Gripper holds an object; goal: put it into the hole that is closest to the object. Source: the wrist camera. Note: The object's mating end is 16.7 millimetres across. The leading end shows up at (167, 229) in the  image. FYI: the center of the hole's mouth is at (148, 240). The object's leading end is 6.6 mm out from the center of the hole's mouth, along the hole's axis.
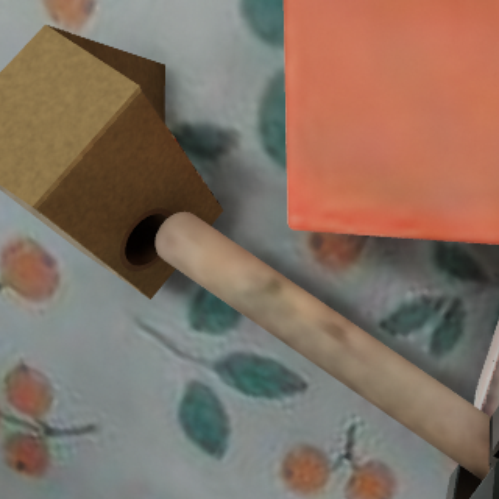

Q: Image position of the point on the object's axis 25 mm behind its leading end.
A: (232, 274)
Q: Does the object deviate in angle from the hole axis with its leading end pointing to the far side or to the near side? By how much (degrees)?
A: 1 deg to the near side
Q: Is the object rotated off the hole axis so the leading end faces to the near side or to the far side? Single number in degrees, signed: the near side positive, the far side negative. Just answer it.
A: +1
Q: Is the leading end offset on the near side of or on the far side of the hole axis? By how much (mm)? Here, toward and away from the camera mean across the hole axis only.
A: 5.5 mm to the near side
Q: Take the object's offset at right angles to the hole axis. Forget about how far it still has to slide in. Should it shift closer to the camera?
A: No
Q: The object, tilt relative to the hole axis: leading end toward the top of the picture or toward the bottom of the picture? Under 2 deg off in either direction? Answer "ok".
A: ok
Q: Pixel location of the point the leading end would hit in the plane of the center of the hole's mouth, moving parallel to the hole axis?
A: (150, 218)
